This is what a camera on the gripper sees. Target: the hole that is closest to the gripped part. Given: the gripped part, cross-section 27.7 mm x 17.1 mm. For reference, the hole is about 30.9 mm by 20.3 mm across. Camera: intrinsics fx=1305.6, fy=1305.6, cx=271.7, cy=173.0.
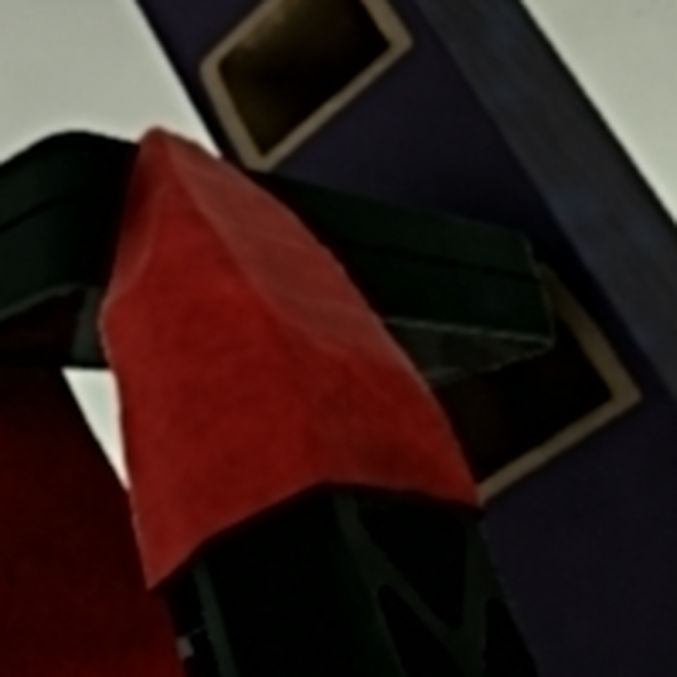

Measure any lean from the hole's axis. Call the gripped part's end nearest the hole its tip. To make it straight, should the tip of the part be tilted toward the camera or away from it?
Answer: The tip should be tilted 6° away from the camera.
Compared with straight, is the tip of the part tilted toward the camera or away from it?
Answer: The tip is tilted 6° toward the camera.
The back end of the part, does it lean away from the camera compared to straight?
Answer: Yes
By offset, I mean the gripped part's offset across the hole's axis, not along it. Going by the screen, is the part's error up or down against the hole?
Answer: The error is up on the screen.
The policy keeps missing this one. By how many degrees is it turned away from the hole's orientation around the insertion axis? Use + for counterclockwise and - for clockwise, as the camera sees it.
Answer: -16°
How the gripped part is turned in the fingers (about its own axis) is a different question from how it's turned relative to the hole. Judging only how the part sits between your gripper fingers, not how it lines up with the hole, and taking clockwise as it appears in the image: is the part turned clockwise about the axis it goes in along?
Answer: Yes
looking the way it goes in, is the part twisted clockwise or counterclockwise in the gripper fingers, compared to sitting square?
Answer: clockwise
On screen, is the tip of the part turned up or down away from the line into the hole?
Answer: down
